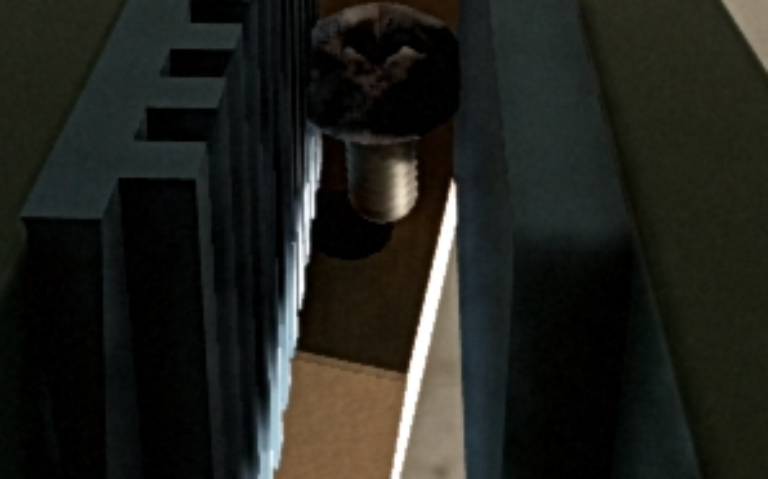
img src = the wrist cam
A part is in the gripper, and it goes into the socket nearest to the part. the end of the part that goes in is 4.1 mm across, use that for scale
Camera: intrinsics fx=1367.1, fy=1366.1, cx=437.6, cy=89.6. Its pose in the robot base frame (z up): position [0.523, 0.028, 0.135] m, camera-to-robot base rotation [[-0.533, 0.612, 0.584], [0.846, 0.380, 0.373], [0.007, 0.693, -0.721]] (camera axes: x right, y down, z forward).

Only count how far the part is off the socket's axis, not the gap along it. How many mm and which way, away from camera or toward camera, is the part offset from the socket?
0.8 mm away from the camera.
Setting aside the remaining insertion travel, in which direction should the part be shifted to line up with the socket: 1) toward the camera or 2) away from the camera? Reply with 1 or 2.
1
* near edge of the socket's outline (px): (343, 260)
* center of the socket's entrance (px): (347, 224)
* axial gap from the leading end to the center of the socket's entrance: 1.8 mm
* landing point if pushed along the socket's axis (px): (380, 217)
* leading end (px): (382, 199)
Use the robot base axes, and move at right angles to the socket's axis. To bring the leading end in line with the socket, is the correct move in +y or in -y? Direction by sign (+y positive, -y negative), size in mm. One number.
-1.8
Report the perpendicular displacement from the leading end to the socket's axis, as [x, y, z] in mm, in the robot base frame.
[0.9, -1.8, 0.7]
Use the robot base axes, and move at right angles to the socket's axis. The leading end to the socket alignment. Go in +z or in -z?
+z
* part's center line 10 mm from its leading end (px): (379, 85)
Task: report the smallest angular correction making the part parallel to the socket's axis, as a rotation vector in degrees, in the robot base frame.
[1, -1, -6]
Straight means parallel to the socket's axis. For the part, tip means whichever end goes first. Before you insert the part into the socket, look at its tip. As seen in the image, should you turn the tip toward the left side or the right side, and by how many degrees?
The left side, 6 degrees
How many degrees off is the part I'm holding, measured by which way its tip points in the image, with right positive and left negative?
6°
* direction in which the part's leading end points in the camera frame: [-0.01, 0.70, 0.71]
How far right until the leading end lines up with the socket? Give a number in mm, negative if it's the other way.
-2.0
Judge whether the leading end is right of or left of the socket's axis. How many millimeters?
right, 2.0 mm
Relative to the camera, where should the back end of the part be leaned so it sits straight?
Away from the camera
